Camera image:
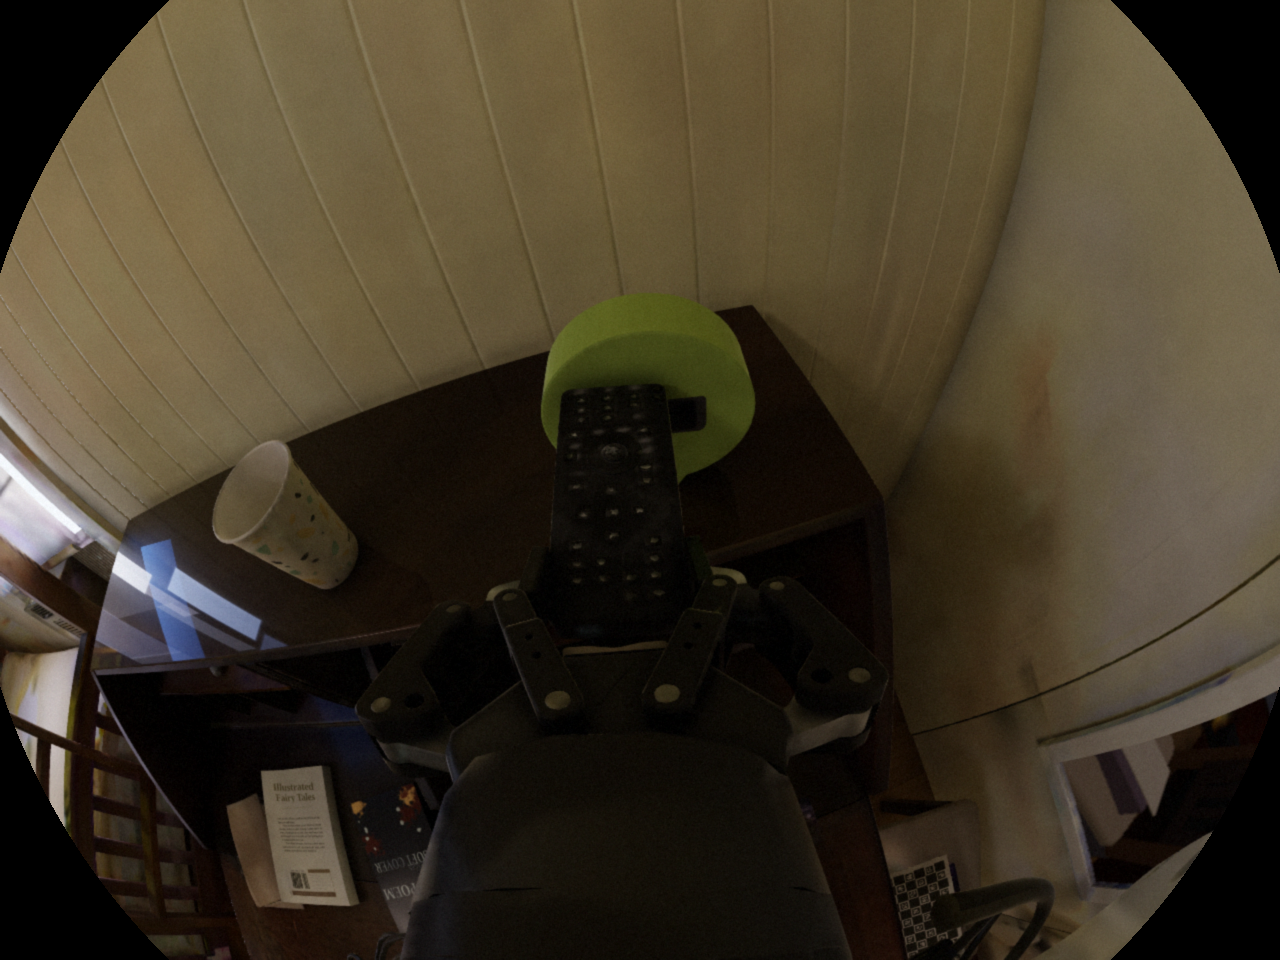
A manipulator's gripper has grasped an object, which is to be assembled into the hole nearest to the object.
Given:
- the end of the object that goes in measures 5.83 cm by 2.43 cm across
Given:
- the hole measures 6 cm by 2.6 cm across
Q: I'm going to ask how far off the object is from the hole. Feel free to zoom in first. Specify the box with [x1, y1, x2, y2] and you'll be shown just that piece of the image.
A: [420, 190, 900, 670]
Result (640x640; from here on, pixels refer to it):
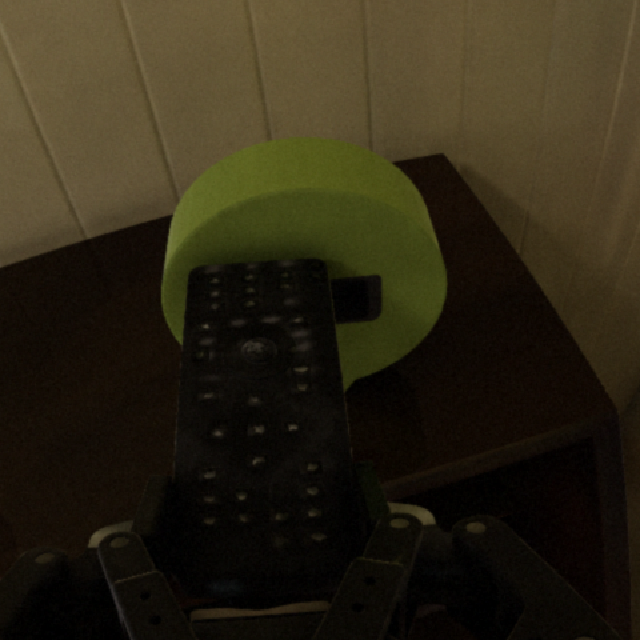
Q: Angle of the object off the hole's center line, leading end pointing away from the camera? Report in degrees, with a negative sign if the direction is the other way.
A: 1.1
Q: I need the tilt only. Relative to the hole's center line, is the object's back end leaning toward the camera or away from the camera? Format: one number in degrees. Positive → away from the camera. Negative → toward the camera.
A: -1.1
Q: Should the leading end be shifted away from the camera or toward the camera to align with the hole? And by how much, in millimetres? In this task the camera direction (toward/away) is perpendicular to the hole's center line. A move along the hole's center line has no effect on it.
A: 22.5 mm away
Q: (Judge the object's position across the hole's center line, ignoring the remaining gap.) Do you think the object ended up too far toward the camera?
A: Yes
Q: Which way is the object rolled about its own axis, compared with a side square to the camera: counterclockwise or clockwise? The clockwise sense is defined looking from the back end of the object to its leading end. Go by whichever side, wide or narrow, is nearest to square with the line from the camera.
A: Counterclockwise
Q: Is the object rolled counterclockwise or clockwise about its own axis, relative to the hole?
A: Clockwise
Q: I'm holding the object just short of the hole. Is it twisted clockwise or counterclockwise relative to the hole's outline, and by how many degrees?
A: Clockwise, 4.3 degrees.
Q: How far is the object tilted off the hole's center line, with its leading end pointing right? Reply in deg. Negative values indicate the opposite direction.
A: -0.4
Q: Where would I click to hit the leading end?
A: (259, 279)
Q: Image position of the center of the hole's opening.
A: (305, 305)
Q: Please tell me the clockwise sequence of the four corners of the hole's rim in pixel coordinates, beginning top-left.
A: (236, 293), (369, 279), (370, 317), (246, 330)
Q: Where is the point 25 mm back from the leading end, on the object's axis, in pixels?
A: (260, 321)
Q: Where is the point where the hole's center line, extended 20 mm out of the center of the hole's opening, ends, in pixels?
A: (308, 338)
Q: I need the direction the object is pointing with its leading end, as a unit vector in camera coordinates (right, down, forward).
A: [-0.05, -0.80, 0.60]
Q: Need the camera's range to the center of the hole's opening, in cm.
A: 28.6 cm
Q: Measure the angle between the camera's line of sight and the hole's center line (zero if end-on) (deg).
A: 46.9
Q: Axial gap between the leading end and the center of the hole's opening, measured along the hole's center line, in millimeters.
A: 4.1 mm
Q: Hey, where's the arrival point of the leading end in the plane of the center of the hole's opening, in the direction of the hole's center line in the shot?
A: (259, 272)
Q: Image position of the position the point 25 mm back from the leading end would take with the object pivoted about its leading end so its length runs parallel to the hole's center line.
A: (259, 322)
